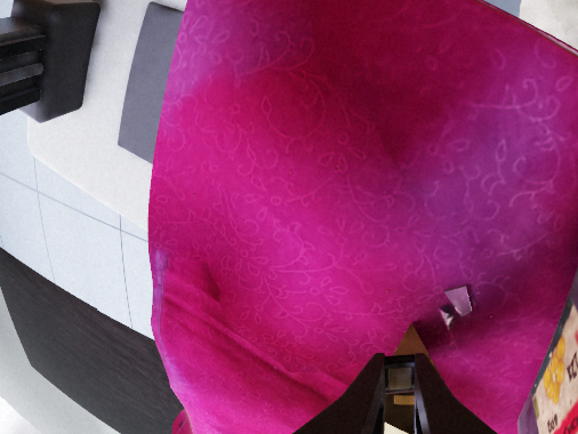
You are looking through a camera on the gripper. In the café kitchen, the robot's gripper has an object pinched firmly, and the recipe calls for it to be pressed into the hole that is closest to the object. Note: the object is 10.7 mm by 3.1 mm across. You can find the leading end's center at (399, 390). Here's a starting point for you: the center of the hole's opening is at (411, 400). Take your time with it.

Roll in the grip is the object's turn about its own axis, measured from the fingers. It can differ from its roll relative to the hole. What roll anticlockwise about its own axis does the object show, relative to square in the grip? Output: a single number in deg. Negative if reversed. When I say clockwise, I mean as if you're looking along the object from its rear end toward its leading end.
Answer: 6.6

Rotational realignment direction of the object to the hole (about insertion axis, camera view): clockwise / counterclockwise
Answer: clockwise

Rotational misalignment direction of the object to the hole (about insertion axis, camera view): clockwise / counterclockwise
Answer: counterclockwise

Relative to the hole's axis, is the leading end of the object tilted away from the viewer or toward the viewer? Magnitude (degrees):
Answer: 0.8 deg toward

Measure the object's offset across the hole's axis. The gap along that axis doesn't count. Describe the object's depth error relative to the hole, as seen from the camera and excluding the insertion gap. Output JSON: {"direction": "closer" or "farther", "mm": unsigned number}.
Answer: {"direction": "farther", "mm": 2}

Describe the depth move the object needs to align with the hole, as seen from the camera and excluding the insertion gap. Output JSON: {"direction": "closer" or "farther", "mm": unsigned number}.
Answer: {"direction": "closer", "mm": 2}

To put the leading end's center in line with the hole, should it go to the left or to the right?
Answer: right

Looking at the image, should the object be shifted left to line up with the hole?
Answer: No

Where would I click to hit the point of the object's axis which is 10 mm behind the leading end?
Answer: (399, 370)

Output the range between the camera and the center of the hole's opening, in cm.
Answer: 12.7 cm

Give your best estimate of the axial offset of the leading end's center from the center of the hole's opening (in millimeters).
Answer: 3

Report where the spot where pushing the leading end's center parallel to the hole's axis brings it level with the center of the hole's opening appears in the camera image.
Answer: (399, 395)

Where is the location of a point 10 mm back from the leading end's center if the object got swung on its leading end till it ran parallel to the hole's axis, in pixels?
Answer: (399, 371)
